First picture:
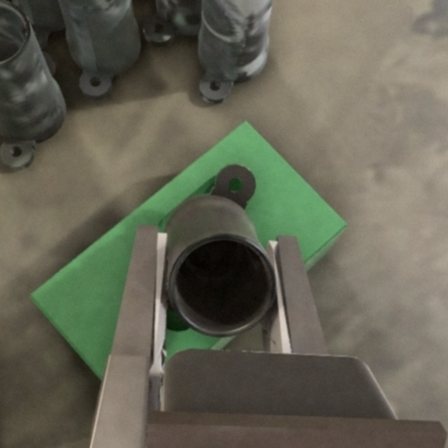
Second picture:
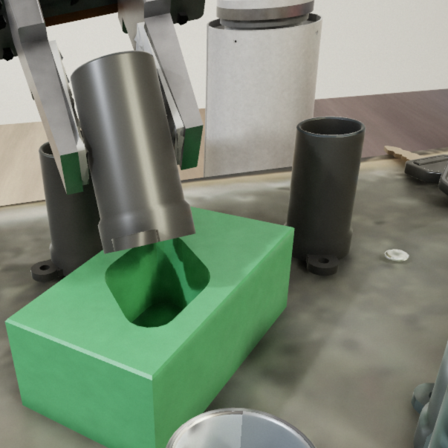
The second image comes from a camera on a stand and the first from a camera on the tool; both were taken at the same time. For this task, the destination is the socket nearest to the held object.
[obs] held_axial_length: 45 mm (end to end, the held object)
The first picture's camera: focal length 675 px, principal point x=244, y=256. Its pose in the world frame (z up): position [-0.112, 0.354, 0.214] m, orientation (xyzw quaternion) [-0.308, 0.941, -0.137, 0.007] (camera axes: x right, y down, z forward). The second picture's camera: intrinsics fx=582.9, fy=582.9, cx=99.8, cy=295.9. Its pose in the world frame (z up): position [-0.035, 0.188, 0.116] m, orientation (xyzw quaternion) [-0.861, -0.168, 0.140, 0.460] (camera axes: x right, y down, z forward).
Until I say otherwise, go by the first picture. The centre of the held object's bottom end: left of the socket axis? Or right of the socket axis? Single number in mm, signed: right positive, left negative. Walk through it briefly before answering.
Leading end at x=208, y=238, socket at x=202, y=249
Gap along the axis ≈ 9.7 mm
Pushed straight in, it lands at x=207, y=249
Its miss has a component of 5.7 px right
Scale that way ≈ 3.66 px/mm
Offset = 5.7 / 3.66 = 1.6 mm
Answer: 1.6

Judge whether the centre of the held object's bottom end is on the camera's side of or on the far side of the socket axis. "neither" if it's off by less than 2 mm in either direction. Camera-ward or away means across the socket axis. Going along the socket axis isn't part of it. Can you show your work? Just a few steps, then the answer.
The first picture: leading end at x=208, y=238, socket at x=202, y=249
The second picture: leading end at x=149, y=243, socket at x=156, y=274
Let g be the gap along the axis, d the offset away from the first picture's camera, and s the offset to the right in the first picture
s ≈ 1.6 mm
In the first picture it looks 2.9 mm out along the axis: 0.27 g + 0.96 d - 0.01 s = 2.9
In the second picture it looks 8.0 mm out along the axis: 0.86 g - 0.5 d - 0.11 s = 8.0
Solving: g = 9.7 mm, d = 0.3 mm
Answer: neither

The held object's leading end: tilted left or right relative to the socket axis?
Left

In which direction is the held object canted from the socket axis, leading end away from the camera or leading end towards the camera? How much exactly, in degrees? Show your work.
Leading end at x=208, y=238
30 mm back along its center line: x=217, y=268
If it were straight, that would be at x=211, y=199
The difference has a component of 63.4 px towards the camera
At about 4.4 px/mm, that's 63.4 / 4.4 = 14.4 mm
Its upper end leans asin(14.4 / 30) = 29° that way, so its leading end points away from the camera
Answer: 29° away
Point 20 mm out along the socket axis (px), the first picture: x=203, y=227
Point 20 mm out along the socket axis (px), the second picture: x=153, y=205
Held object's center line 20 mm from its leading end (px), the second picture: x=132, y=166
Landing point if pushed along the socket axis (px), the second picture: x=151, y=276

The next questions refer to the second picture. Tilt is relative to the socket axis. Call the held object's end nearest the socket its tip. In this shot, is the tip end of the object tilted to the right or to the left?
It's tilted to the right.

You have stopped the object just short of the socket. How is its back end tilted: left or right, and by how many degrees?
Left, 10°

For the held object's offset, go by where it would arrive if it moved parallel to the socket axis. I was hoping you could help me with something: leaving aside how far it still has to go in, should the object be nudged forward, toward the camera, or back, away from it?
back

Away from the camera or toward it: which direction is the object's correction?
Away from the camera.

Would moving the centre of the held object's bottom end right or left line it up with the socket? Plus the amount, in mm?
1.5 mm right

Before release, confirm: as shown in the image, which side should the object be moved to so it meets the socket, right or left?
Right
